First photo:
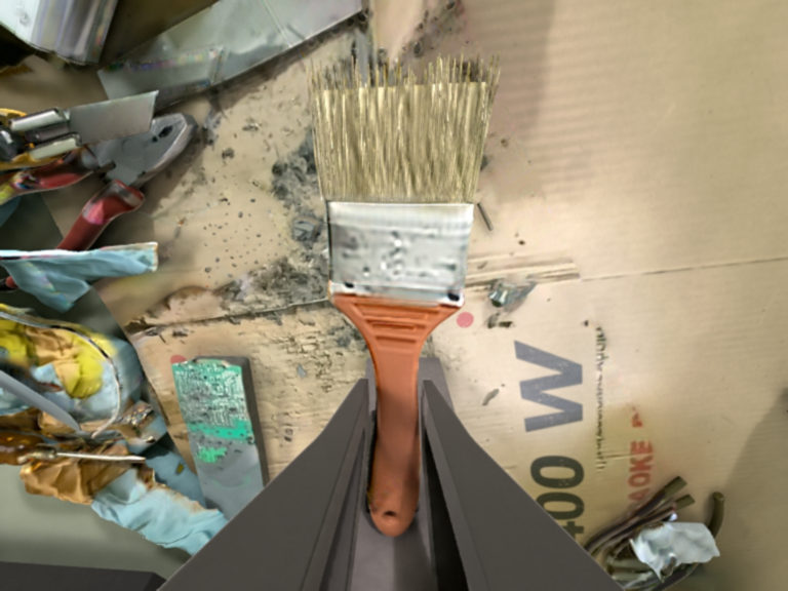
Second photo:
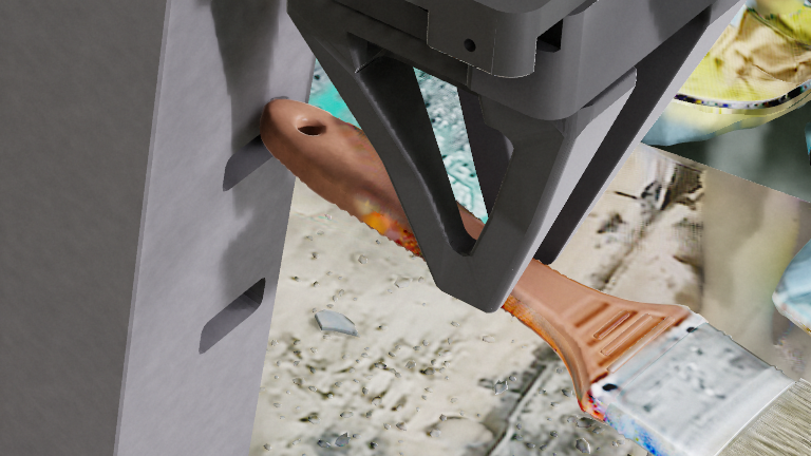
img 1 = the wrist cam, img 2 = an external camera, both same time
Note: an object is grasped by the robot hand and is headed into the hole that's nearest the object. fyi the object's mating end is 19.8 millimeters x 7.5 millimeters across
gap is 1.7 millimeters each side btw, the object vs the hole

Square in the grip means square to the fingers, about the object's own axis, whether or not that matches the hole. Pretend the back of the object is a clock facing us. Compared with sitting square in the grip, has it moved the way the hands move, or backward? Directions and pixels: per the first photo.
It has moved the way the hands move, 6°.
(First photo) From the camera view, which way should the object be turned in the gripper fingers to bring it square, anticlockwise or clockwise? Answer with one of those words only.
anticlockwise
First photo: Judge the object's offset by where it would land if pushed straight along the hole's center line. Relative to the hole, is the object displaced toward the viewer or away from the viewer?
Toward the viewer
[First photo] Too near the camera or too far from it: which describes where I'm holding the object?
Too near the camera.
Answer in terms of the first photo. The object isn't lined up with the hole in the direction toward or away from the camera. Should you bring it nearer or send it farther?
Farther
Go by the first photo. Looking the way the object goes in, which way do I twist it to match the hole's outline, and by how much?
Counterclockwise, 8°
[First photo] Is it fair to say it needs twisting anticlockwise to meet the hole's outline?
Yes
